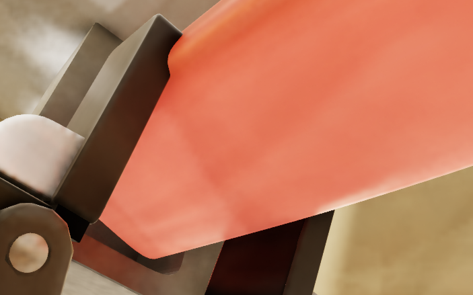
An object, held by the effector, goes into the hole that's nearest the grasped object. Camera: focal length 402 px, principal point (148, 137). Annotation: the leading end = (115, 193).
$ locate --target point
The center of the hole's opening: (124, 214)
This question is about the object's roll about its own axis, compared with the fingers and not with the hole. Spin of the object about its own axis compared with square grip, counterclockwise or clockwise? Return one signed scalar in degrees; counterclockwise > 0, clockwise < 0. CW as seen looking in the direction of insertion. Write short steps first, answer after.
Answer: Across its leading end, its midline runs from (58, 143) to (168, 241)
Square in the fingers, that would run from (49, 155) to (173, 228)
So it's rolled about 12° clockwise
Answer: -12
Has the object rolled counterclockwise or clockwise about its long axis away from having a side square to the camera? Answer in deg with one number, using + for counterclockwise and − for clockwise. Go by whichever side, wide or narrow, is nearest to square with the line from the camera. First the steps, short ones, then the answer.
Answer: Across its leading end, its midline runs from (58, 143) to (168, 241)
Square to the camera, that would run from (80, 128) to (150, 261)
So it's rolled about 23° counterclockwise
Answer: +23
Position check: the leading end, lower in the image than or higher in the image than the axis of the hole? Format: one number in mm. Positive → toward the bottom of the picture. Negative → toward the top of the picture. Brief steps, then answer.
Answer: Leading end at (115, 193), hole at (124, 214)
Gap along the axis ≈ 0.2 mm
Pushed straight in, it lands at (114, 194)
Its miss has a component of 22.8 px toward the top of the picture
Scale that way ≈ 3.45 px/mm
Offset = 22.8 / 3.45 = 6.6 mm
Answer: -6.6
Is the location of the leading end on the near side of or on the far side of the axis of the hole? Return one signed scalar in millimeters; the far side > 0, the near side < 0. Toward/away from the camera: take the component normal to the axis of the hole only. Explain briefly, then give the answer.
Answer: Leading end at (115, 193), hole at (124, 214)
Gap along the axis ≈ 0.2 mm
Pushed straight in, it lands at (114, 194)
Its miss has a component of 0.3 px to the near side
Scale that way ≈ 2.94 px/mm
Offset = 0.3 / 2.94 = 0.1 mm
Answer: -0.1
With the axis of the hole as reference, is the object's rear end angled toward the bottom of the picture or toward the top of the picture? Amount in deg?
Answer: 0°
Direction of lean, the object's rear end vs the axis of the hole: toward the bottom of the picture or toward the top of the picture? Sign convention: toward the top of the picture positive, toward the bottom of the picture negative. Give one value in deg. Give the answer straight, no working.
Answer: 0
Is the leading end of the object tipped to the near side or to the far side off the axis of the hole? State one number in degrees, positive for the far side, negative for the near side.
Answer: 0
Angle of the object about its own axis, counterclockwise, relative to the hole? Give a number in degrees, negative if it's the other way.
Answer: -12
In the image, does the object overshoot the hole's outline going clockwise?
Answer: Yes.
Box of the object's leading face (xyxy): [37, 122, 180, 268]
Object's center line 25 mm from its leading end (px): (163, 167)
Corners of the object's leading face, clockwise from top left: (77, 122), (180, 216), (153, 268), (37, 166)
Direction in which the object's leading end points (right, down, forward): [-0.54, 0.37, 0.76]
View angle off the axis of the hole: 32°
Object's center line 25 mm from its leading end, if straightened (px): (163, 167)
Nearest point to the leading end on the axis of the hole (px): (125, 214)
